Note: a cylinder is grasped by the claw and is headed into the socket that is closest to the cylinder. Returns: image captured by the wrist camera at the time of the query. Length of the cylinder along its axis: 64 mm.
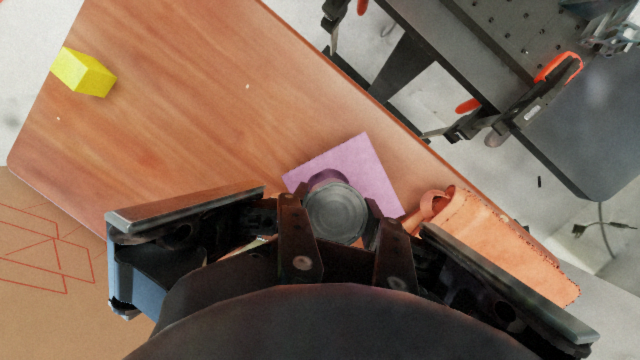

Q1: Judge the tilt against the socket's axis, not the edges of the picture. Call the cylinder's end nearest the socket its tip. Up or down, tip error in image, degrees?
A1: Down 6.4°
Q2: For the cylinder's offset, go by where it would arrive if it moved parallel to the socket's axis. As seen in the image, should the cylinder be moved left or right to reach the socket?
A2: Left
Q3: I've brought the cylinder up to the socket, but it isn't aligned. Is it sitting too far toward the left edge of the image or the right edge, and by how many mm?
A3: The right edge, 3 mm
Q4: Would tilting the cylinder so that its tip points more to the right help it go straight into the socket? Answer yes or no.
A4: yes
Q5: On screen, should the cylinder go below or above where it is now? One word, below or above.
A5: above
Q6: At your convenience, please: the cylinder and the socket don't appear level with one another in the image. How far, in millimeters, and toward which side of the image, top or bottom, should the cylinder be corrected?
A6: Toward the top, 8 mm
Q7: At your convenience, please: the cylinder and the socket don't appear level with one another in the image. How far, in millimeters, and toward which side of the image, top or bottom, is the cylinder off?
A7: Toward the bottom, 8 mm
